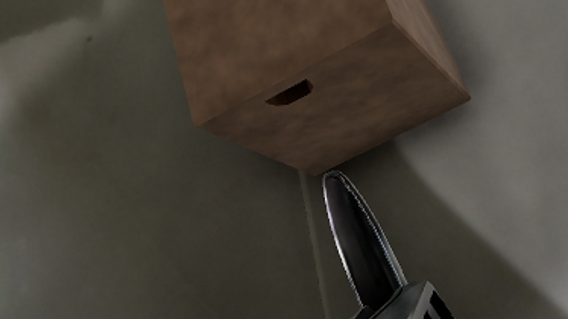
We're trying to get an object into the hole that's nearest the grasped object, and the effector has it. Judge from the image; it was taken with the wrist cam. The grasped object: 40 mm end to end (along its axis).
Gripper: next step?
Tilt the object's tail end 5.1° to the left and 7.0° nearer to the camera, pivoting on its leading end. Move the object 2.5 mm to the left and 8.8 mm further from the camera. Then guide it straight in.

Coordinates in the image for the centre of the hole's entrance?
(292, 94)

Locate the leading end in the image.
(333, 172)

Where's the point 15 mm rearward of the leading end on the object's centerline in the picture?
(374, 266)

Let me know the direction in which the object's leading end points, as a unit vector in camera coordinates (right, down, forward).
[-0.39, -0.85, 0.34]

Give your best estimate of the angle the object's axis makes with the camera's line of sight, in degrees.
77.3°

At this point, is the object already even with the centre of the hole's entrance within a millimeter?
No

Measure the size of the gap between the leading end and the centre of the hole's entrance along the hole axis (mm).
19.2 mm

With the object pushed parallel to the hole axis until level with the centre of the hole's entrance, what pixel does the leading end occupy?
(298, 67)
